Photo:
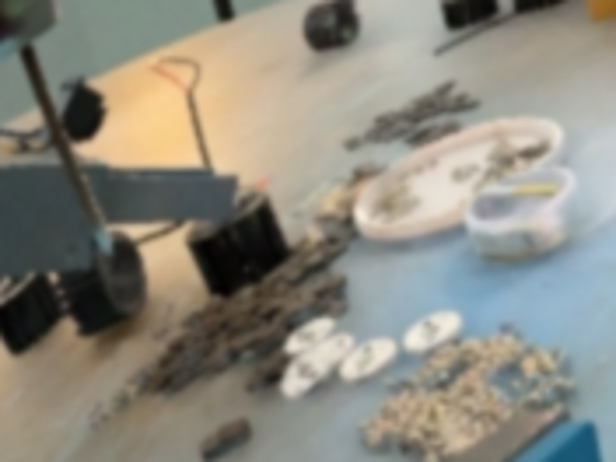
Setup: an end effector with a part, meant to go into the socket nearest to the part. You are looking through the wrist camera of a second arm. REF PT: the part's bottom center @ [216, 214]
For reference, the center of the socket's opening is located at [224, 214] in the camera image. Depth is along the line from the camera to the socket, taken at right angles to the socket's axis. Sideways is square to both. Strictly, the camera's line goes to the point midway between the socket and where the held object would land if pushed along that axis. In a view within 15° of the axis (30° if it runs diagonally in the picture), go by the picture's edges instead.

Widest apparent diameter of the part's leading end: 49 px
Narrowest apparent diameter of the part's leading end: 16 px
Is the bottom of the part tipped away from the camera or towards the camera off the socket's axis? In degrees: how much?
Away, 4.6°
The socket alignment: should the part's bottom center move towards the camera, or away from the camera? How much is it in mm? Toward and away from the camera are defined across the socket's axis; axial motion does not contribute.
Hard to tell from this view: probably between 6 mm towards and 24 mm away. A closer look or another angle would help.
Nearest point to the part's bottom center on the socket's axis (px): [223, 210]
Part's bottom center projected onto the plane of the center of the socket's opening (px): [218, 218]
